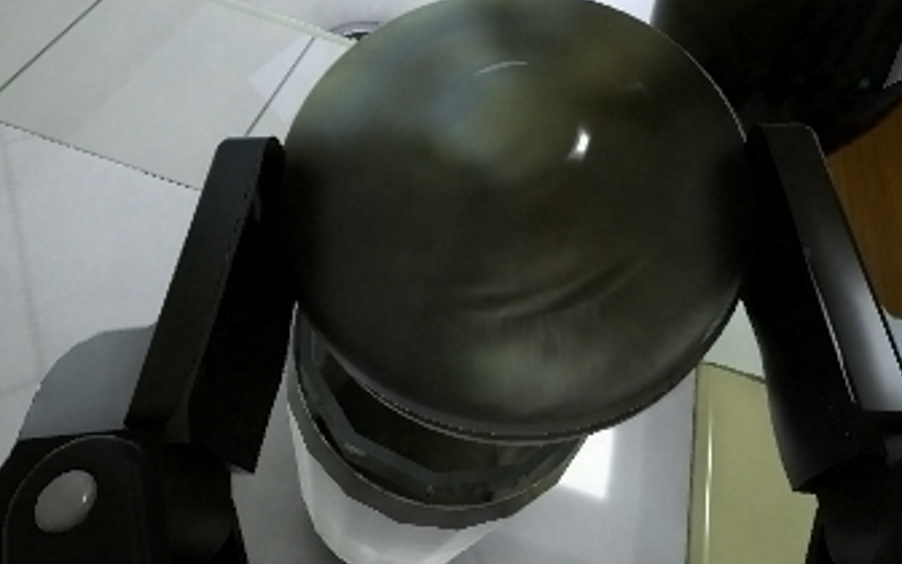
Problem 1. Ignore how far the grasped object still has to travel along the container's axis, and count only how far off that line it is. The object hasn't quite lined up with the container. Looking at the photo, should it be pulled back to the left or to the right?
It should be pulled back to the left.
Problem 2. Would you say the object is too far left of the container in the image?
No
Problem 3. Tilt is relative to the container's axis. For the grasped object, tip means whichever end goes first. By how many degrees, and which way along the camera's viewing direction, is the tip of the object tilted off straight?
11° away from the camera
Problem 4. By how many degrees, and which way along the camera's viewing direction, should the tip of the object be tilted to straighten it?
11° toward the camera
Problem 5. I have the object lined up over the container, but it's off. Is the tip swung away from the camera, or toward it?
Away from the camera.
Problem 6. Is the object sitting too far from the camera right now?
Yes
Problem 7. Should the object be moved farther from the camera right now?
No
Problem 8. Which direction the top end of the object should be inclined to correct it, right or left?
It should be inclined to the right.
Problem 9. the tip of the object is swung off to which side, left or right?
right
